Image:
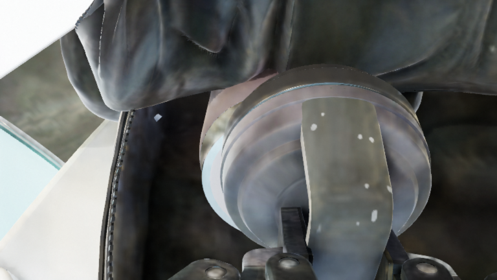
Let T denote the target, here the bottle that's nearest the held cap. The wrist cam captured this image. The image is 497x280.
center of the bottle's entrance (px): (285, 183)
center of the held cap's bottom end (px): (318, 137)
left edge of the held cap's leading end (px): (233, 142)
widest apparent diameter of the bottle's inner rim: 153 px
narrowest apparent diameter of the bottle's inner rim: 114 px
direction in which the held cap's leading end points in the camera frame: [0.02, -0.65, 0.76]
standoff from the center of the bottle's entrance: 7.7 mm
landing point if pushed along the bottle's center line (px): (317, 126)
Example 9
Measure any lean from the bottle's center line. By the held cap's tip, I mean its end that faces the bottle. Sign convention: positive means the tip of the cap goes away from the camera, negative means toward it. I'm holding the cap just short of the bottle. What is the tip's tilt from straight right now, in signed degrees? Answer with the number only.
-4.2
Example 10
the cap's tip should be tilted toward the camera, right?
no
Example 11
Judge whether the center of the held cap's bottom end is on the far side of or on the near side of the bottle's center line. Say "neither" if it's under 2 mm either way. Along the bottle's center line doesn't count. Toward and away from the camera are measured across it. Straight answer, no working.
near side
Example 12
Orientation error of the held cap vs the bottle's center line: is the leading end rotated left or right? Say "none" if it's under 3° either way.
none
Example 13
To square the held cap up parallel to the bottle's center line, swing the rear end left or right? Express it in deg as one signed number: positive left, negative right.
1.6
